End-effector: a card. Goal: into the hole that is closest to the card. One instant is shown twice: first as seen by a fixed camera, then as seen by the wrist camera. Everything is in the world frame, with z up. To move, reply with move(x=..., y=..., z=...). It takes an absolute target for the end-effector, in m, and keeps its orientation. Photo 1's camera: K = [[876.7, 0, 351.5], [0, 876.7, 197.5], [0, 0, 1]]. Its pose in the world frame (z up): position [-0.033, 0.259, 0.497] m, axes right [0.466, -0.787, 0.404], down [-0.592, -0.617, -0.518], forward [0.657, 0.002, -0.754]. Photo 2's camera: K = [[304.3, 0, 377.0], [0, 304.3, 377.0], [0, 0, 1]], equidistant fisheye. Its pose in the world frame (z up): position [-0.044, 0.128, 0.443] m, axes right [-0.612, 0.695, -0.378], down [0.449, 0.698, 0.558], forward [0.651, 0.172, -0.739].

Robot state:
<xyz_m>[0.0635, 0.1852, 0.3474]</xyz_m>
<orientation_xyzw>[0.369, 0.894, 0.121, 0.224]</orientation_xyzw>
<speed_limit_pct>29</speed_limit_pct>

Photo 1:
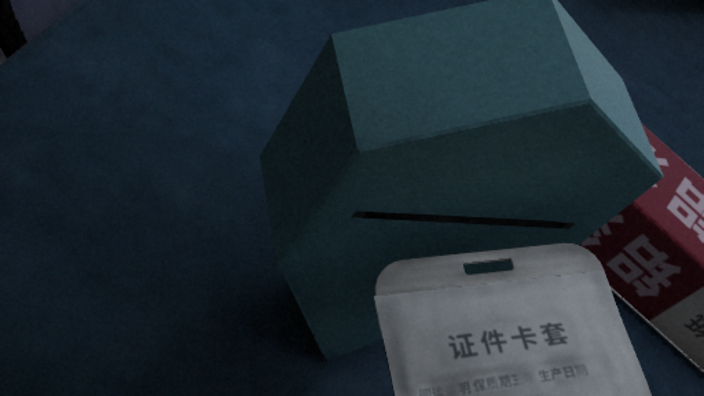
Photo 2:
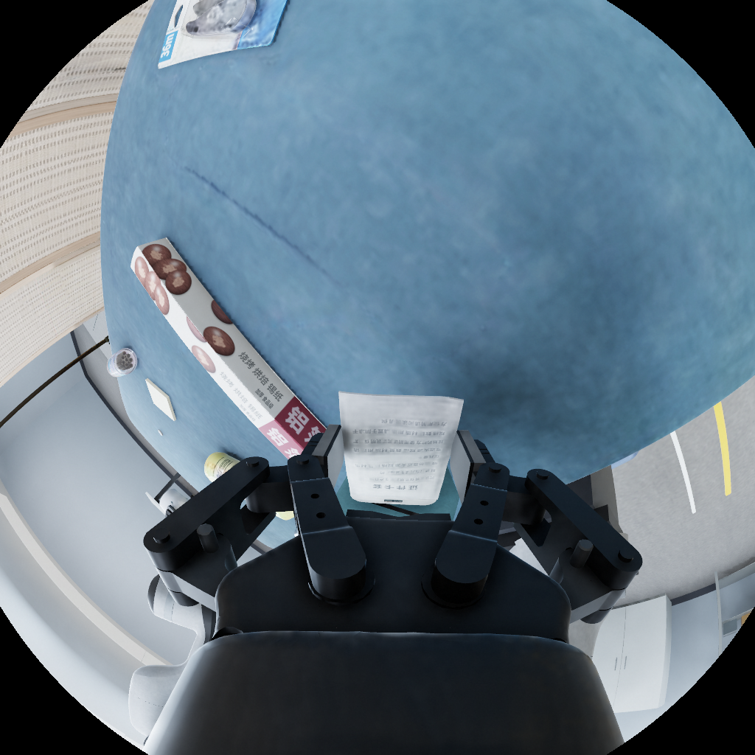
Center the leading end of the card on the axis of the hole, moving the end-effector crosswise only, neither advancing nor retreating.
move(x=0.0639, y=0.1848, z=0.3456)
